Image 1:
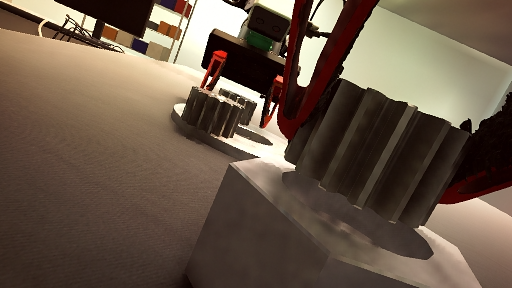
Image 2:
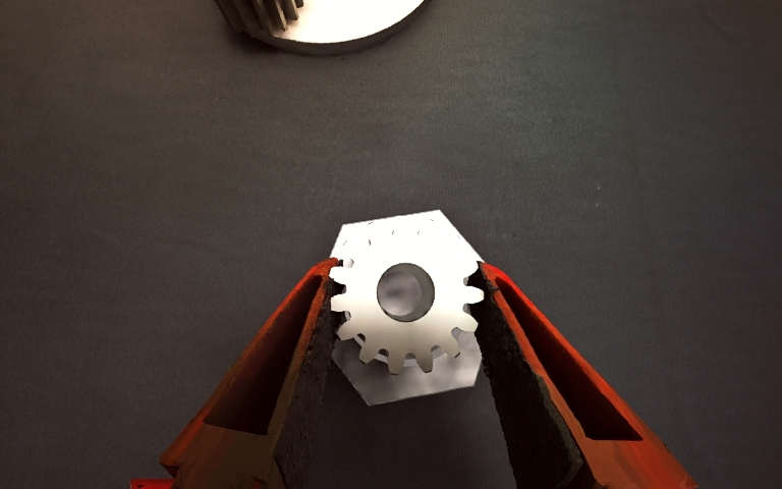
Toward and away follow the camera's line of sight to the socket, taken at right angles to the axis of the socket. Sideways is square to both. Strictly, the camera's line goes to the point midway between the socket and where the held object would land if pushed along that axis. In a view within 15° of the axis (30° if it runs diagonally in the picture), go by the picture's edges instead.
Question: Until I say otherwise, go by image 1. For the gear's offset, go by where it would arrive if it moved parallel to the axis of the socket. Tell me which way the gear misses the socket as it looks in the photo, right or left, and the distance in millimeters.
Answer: Left, 3.6 millimeters
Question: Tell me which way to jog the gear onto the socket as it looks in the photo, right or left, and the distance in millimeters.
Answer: Right, 3.6 millimeters
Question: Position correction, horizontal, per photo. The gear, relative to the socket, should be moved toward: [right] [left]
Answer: Right
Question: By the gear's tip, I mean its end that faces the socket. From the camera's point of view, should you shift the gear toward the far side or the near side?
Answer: The near side
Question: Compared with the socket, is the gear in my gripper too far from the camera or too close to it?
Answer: It's too far from the camera.
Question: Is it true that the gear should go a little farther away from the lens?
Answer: No
